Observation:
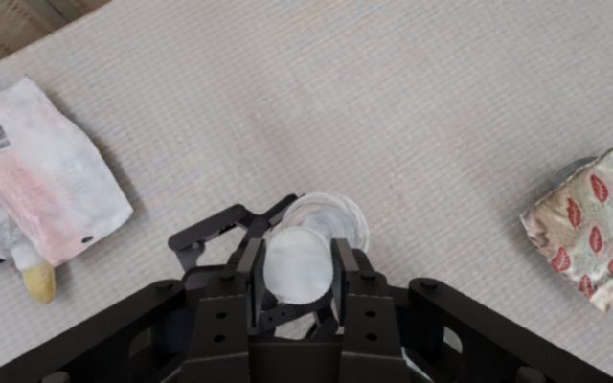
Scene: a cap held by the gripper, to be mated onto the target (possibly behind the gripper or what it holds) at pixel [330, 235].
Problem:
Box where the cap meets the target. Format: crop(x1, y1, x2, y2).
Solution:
crop(210, 170, 420, 380)
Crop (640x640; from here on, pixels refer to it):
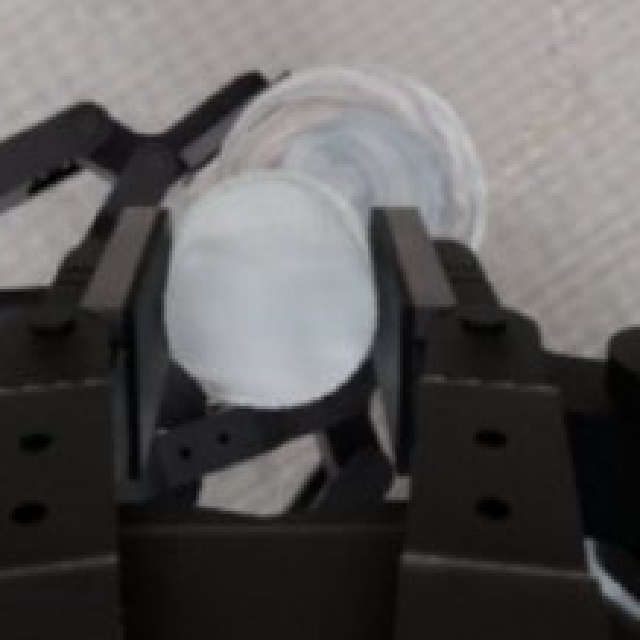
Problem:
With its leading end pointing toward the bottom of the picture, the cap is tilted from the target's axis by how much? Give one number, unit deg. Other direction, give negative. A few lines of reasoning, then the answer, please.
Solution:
Leading end at (271, 263)
10 mm back along its center line: (269, 296)
If it were straight, that would be at (271, 267)
The difference has a component of 29.6 px toward the bottom of the picture
At about 7.12 px/mm, that's 29.6 / 7.12 = 4.2 mm
Its rear end leans asin(4.2 / 10) = 25° that way, so its leading end points toward the top of the picture
=> -25
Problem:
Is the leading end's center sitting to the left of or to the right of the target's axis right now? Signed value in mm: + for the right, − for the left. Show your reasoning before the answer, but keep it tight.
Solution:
Leading end at (271, 263), target at (368, 199)
Gap along the axis ≈ 11.9 mm
Pushed straight on, it lands at (271, 259)
Its miss has a component of 97.3 px to the left
Scale that way ≈ 6.07 px/mm
Offset = 97.3 / 6.07 = 16.0 mm
=> -16.0
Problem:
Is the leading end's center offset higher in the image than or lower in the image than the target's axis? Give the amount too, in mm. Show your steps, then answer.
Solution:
Leading end at (271, 263), target at (368, 199)
Gap along the axis ≈ 11.9 mm
Pushed straight on, it lands at (271, 259)
Its miss has a component of 60.0 px toward the bottom of the picture
Scale that way ≈ 6.15 px/mm
Offset = 60.0 / 6.15 = 9.8 mm
=> 9.8 mm lower
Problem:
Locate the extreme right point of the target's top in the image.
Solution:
(444, 199)
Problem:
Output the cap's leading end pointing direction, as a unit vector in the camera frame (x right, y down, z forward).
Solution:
[0.00, -0.29, 0.96]
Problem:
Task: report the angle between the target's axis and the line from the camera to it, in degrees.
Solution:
5
